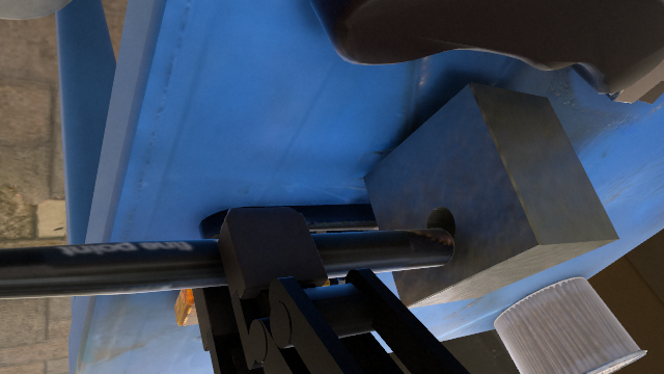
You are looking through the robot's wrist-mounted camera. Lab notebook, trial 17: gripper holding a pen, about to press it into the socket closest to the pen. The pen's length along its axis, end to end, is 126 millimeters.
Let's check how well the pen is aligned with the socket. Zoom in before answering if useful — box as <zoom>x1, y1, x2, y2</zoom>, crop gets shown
<zoom>350, 140, 540, 330</zoom>
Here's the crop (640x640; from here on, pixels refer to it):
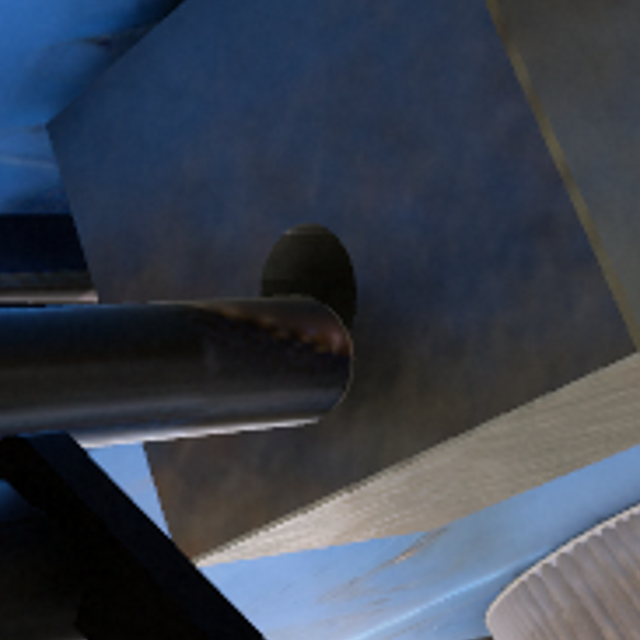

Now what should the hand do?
Move the pen 6 mm up in the image and 3 mm away from the camera. Then guide it straight in.
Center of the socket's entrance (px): x=306, y=291
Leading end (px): x=316, y=358
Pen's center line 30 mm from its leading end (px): x=40, y=374
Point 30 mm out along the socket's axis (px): x=38, y=302
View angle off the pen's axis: 44°
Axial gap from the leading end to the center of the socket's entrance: 2 mm
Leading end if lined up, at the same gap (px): x=287, y=292
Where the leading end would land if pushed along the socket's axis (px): x=335, y=357
